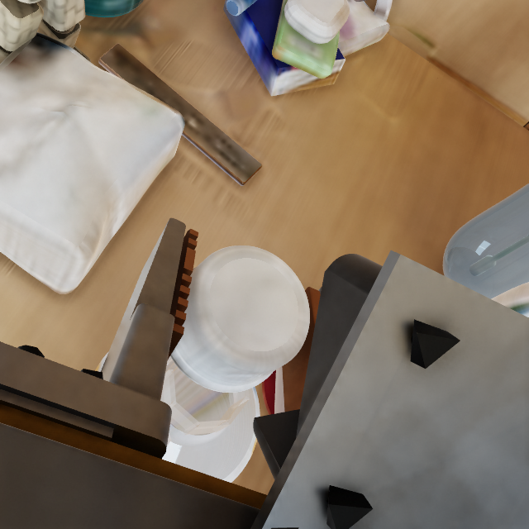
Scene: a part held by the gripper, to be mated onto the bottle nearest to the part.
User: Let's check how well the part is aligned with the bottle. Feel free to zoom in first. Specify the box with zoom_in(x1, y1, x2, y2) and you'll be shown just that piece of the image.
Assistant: zoom_in(50, 240, 300, 490)
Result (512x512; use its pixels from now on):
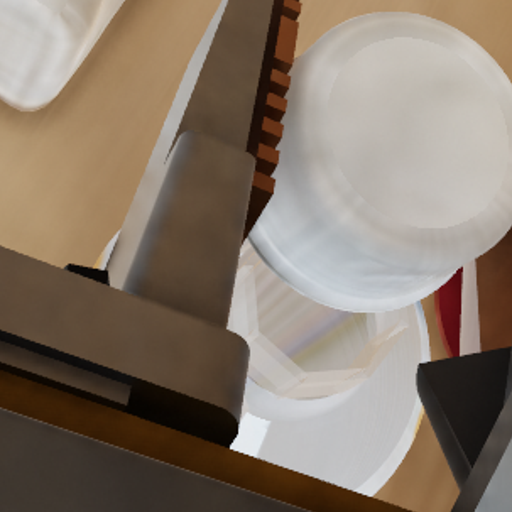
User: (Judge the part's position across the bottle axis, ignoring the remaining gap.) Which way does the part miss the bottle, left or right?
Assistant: left
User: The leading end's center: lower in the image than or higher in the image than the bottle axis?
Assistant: higher
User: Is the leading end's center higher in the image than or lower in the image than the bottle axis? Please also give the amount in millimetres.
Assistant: higher, 4.0 mm
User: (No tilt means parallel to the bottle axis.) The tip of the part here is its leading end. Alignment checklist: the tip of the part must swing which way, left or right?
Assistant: right
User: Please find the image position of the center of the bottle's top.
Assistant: (327, 296)
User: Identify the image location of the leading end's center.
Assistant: (355, 179)
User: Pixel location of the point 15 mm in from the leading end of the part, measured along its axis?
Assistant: (412, 136)
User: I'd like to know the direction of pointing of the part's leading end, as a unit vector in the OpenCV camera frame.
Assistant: [-0.45, 0.38, 0.81]
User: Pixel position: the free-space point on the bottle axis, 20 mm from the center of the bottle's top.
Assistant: (374, 259)
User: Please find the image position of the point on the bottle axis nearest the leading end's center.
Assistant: (421, 221)
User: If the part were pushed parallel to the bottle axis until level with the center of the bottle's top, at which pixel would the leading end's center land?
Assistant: (272, 261)
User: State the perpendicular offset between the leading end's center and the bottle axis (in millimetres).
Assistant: 9.0 mm
